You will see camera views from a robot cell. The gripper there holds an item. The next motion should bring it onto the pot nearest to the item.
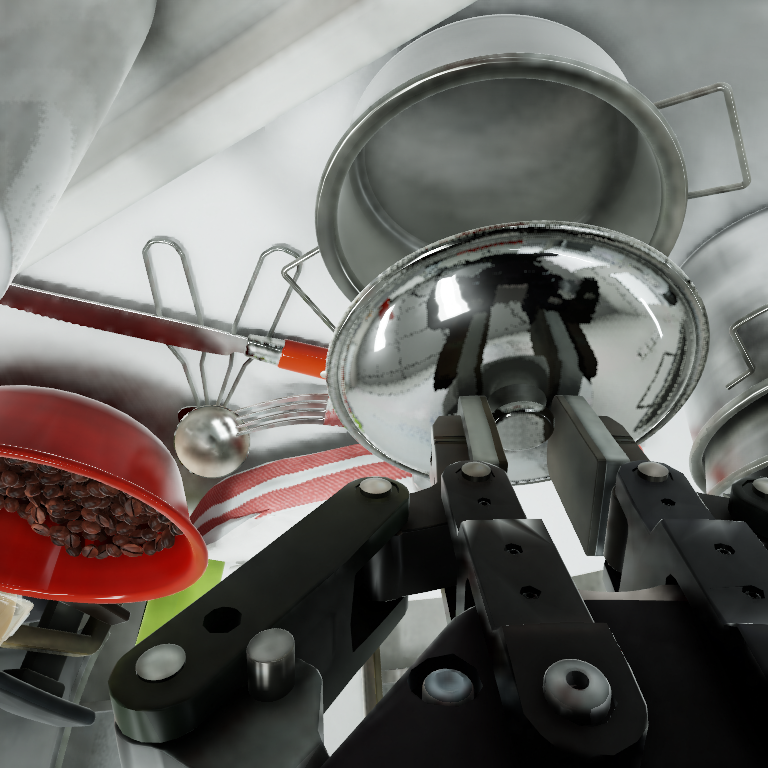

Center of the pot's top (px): x=495, y=236
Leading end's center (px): x=511, y=374
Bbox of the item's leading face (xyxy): [326, 217, 705, 480]
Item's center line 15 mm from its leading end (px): x=518, y=419
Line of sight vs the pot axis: 40 degrees
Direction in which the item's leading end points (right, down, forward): [0.00, -0.74, 0.67]
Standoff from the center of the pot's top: 3.65 cm
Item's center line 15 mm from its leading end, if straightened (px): x=515, y=422
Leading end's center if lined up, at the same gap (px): x=504, y=335

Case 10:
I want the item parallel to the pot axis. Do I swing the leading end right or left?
Right

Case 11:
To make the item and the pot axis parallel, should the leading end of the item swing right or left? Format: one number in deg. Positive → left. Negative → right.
-3

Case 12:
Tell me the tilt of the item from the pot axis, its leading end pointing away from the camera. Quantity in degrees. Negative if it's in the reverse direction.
4

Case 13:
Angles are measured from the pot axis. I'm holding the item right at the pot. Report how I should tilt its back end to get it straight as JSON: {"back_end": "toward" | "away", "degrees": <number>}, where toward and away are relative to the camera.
{"back_end": "away", "degrees": 4}

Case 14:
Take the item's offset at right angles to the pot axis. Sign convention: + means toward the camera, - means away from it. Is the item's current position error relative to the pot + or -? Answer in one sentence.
The error is -.
